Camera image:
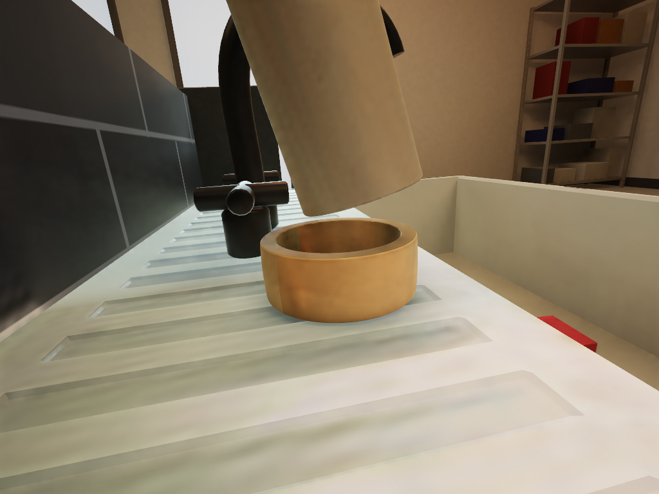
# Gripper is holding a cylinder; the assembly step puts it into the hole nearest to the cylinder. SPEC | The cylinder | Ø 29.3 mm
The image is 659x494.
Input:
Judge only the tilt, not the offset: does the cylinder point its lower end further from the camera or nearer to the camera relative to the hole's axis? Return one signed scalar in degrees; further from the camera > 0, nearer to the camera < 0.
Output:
-1.0
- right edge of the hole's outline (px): (400, 230)
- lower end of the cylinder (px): (361, 195)
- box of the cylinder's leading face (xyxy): [304, 175, 423, 217]
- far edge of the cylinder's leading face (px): (359, 189)
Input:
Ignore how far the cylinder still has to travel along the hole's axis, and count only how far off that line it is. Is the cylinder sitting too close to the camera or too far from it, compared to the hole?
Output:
Too close
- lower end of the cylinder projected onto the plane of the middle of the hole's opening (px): (363, 236)
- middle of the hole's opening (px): (337, 233)
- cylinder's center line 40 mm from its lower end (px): (305, 13)
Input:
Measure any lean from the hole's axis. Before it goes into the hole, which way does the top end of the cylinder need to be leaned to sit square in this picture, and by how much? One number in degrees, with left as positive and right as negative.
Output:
-15.2°
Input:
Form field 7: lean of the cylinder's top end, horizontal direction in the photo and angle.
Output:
Left, 15.2°
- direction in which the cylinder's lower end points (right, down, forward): [0.32, 0.91, 0.25]
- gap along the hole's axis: 10.2 mm
